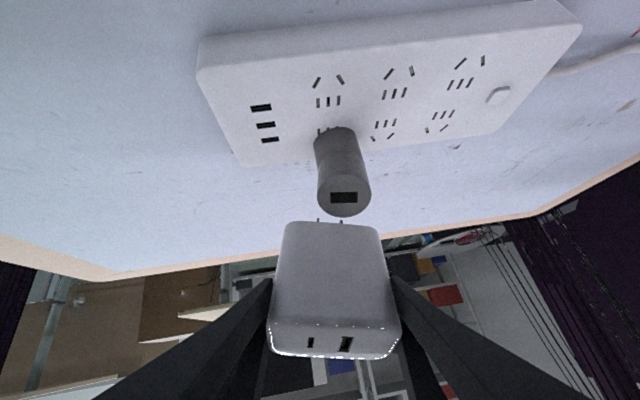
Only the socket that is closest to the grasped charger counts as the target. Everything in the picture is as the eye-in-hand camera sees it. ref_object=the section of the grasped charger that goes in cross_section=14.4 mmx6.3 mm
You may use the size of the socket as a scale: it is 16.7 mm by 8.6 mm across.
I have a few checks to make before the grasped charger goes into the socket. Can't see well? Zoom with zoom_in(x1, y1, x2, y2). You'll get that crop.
zoom_in(250, 170, 390, 310)
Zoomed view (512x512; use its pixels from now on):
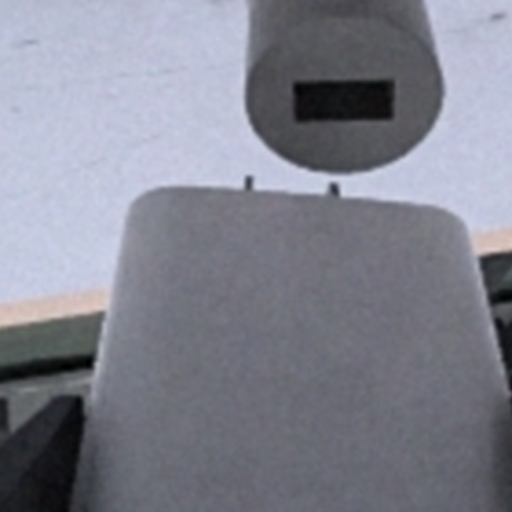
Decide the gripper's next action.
Twist the grasped charger 9° counterclockwise, as seen from its rear end. Move the grasped charger 9 mm right and 5 mm toward the camera. Then slide it straight in.
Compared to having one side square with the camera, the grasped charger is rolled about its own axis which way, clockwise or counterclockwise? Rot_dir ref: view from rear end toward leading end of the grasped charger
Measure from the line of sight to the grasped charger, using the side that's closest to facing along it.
Clockwise
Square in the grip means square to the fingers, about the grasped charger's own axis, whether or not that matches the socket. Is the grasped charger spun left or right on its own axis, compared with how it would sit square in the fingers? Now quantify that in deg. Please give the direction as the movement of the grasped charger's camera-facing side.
Right, 8°
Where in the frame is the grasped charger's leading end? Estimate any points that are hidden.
[289, 185]
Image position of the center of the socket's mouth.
[343, 101]
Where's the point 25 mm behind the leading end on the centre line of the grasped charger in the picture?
[292, 310]
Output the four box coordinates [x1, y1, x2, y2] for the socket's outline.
[292, 78, 395, 122]
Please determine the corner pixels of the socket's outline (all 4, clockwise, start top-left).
[292, 81], [395, 78], [393, 120], [294, 122]
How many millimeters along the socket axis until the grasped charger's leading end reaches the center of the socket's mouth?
15 mm
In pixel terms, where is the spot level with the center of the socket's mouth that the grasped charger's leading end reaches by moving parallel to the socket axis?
[289, 126]
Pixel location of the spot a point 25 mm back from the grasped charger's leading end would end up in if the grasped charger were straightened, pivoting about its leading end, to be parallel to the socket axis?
[290, 311]
